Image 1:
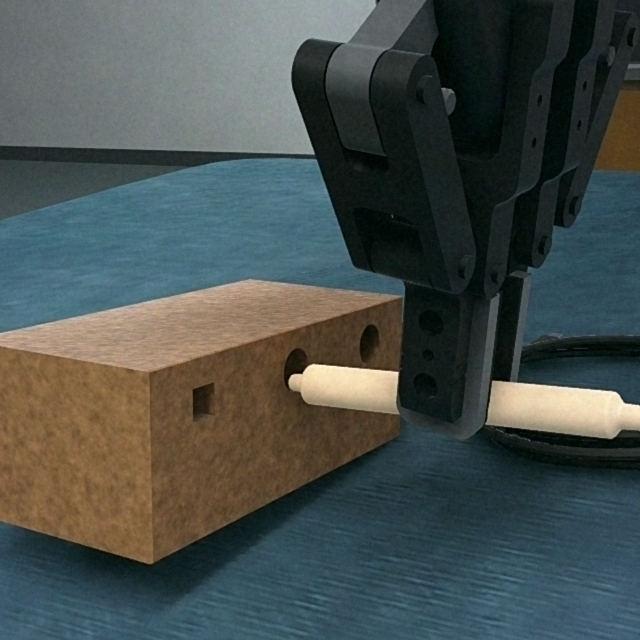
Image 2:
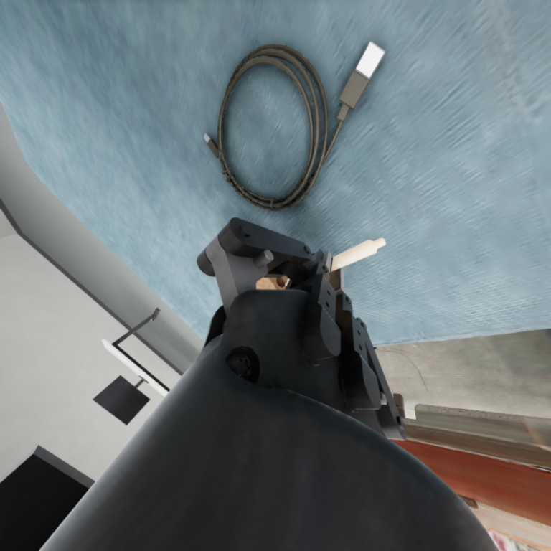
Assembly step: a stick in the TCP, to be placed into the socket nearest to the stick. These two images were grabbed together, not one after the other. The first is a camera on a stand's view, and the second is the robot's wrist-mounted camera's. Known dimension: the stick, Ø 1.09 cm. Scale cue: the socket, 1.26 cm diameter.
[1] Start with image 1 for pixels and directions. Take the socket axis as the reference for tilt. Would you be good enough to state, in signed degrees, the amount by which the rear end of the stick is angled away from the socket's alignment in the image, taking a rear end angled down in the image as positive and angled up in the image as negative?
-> -3°
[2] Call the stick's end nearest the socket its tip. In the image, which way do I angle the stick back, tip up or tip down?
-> Tip up
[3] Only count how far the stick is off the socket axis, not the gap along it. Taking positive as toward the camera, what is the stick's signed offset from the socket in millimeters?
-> +6 mm
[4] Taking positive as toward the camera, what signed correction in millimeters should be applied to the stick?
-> -6 mm
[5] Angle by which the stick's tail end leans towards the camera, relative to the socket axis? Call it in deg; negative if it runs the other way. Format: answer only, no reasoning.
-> 3
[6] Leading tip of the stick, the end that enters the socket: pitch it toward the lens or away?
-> Toward the lens
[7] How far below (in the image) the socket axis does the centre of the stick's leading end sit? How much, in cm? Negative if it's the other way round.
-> 0.4
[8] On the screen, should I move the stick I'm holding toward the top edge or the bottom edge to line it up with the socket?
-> top
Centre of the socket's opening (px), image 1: (296, 370)
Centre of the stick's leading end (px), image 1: (291, 382)
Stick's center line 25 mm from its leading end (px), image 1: (368, 390)
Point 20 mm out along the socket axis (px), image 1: (357, 379)
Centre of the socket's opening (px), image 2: (280, 282)
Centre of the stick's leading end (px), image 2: (286, 285)
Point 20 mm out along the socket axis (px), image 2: (293, 274)
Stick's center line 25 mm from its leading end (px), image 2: (303, 277)
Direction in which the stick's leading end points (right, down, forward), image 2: [-0.63, 0.35, 0.69]
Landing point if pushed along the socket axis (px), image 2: (284, 285)
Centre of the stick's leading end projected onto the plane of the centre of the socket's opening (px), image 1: (283, 380)
